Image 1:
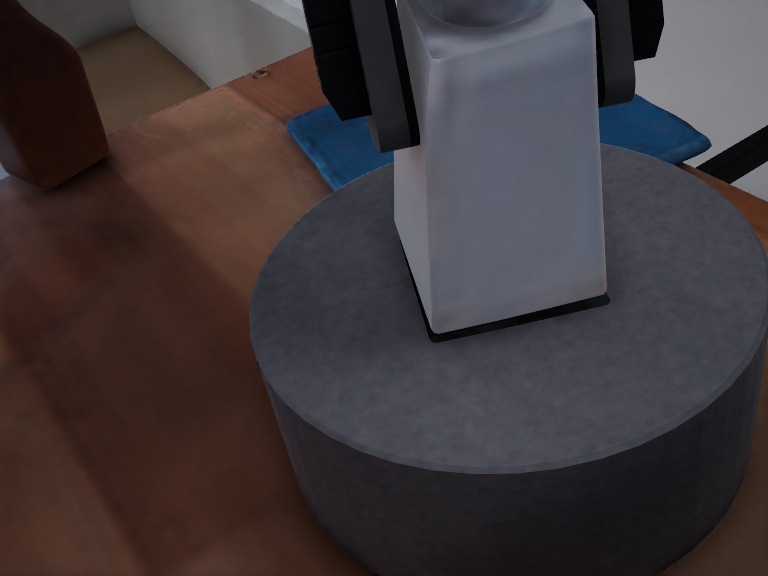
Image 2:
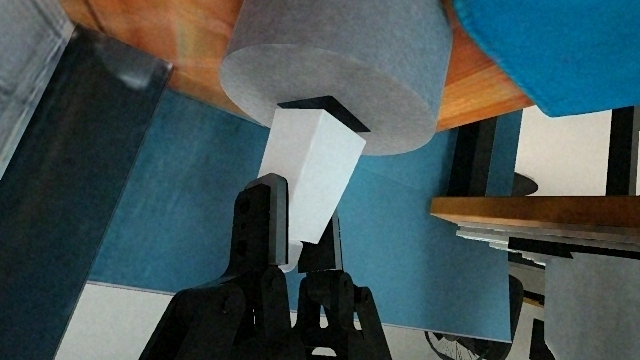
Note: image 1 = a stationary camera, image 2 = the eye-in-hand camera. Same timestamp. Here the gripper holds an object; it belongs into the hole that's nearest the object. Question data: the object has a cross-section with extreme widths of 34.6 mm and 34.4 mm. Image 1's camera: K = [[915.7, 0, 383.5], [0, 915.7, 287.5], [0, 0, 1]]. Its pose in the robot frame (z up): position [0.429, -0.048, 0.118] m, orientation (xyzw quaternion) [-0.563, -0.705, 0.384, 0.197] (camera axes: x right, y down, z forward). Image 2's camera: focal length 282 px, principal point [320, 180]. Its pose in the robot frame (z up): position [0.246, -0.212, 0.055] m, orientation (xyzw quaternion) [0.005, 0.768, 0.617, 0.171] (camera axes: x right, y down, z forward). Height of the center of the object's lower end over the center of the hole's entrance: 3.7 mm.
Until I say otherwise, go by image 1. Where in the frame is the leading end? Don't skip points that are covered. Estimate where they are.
[494, 255]
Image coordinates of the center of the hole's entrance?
[498, 268]
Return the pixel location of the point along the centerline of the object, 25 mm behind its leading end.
[491, 157]
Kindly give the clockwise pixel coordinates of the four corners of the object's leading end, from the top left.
[393, 219], [548, 184], [608, 295], [433, 337]
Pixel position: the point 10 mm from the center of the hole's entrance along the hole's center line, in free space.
[494, 229]
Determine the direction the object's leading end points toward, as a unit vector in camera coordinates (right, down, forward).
[0.11, 0.69, 0.72]
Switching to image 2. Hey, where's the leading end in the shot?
[321, 124]
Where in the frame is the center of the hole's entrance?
[324, 117]
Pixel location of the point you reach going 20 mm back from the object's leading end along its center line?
[307, 162]
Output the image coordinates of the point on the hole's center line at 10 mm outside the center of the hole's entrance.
[319, 136]
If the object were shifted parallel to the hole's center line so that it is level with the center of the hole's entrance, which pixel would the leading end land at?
[323, 117]
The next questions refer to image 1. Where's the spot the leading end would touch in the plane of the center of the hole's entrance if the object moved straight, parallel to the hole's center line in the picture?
[496, 269]
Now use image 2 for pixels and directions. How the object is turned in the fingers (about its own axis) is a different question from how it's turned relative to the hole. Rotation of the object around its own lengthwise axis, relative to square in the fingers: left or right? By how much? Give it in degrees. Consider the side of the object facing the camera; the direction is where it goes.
2 degrees left
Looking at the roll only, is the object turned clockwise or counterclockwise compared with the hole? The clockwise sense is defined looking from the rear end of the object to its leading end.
Counterclockwise
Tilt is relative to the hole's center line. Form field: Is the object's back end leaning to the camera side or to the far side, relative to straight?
The back end leans 6° to the far side.
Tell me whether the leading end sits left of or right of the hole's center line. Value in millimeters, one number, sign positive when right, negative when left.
-0.4
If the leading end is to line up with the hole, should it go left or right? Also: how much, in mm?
0.4 mm right
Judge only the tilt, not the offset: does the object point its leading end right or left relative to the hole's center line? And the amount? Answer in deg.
4 degrees right
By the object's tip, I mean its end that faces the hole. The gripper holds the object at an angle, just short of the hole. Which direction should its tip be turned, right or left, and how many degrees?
Left, 4 degrees
